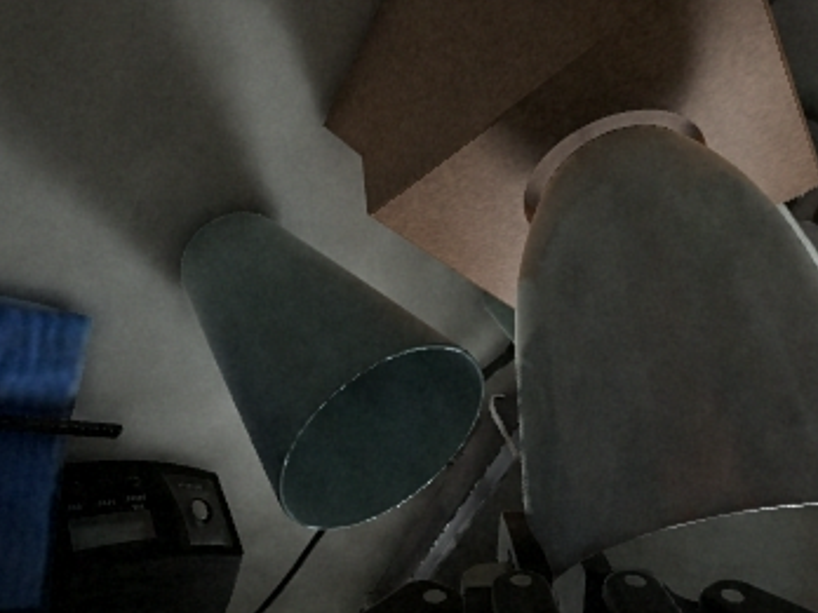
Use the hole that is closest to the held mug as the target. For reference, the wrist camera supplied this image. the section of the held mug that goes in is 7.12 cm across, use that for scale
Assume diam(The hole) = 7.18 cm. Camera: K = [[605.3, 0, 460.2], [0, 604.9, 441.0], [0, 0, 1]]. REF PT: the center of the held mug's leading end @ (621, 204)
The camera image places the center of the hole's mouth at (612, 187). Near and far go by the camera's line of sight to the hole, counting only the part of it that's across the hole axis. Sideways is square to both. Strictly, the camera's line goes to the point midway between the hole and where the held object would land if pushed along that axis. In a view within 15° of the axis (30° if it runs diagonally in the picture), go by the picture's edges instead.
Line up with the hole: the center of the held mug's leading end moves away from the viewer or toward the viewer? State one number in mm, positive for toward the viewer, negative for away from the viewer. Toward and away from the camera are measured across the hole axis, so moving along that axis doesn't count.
-10.9

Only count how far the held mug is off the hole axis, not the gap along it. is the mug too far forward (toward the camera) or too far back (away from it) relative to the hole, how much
too far forward, 10.9 mm

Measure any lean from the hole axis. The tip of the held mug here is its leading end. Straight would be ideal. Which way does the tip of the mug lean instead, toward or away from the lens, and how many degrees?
Away from the lens, 13°

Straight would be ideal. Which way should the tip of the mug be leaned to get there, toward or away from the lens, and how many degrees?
Toward the lens, 13°
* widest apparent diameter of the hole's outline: 195 px
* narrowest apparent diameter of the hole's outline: 120 px
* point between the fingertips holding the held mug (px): (536, 534)
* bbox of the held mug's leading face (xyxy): [538, 123, 708, 268]
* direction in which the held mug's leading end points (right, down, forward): [-0.04, -0.84, 0.53]
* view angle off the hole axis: 51°
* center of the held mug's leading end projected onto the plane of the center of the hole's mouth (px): (611, 167)
